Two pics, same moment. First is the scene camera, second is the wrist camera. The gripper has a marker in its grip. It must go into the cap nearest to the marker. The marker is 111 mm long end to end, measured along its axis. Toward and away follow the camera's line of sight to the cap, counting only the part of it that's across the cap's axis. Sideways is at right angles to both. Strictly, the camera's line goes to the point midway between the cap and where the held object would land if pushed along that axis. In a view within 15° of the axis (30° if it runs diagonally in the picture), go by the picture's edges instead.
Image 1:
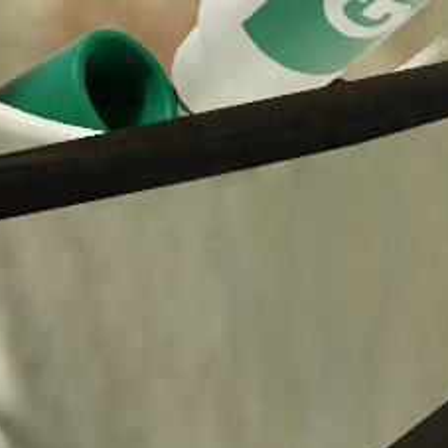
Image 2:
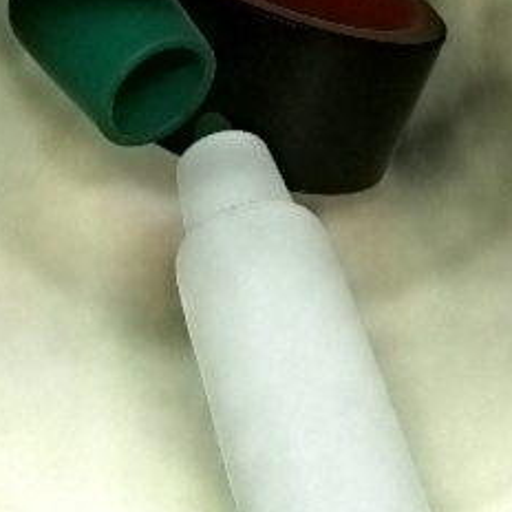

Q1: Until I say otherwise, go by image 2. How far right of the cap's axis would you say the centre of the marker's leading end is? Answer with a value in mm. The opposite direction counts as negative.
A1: 2.7
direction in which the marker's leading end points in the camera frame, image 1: [-0.42, 0.31, 0.85]
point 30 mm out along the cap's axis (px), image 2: (294, 269)
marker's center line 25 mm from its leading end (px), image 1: (280, 21)
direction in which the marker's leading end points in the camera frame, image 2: [-0.14, -0.77, 0.62]
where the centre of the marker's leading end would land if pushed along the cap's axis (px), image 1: (170, 114)
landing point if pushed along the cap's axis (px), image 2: (194, 103)
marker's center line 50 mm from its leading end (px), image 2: (317, 470)
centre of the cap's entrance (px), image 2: (159, 94)
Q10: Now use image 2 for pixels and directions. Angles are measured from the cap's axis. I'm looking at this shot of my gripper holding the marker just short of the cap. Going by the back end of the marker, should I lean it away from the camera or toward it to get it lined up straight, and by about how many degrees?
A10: Away from the camera, 10°
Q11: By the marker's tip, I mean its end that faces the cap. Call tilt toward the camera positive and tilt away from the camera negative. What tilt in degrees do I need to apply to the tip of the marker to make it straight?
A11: +10°
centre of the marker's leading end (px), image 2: (208, 120)
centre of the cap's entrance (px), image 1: (128, 92)
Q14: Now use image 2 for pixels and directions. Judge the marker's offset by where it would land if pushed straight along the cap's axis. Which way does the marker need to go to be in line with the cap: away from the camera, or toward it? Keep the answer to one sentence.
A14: It needs to go toward the camera.
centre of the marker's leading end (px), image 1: (189, 101)
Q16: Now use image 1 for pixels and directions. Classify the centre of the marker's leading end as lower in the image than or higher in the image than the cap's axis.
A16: lower
